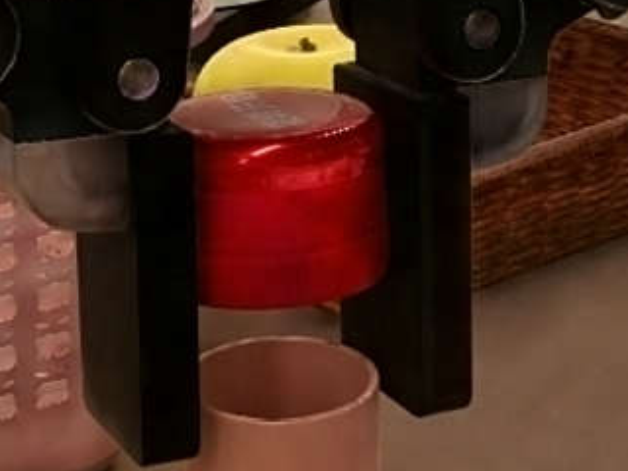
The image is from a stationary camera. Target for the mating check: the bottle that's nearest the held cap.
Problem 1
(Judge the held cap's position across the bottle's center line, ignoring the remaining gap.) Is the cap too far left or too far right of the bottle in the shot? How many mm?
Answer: Left, 0.9 mm
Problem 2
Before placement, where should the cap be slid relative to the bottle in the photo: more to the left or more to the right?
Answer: It should be slid more to the right.
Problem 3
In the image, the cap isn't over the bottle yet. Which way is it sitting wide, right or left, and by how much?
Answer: Left, 0.9 mm
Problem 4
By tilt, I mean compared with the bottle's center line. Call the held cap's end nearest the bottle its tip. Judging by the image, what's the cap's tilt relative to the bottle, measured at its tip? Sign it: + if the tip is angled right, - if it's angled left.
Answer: 2°
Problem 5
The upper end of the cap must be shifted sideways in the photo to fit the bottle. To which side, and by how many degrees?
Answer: Right, 2°
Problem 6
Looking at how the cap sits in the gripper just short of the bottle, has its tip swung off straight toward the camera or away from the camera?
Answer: Its tip has swung 4° toward the camera.
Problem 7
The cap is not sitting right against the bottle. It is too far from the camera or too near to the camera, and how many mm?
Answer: Too far from the camera, by 2.1 mm.
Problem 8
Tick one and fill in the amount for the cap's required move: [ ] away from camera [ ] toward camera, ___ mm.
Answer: Toward camera, 2.1 mm
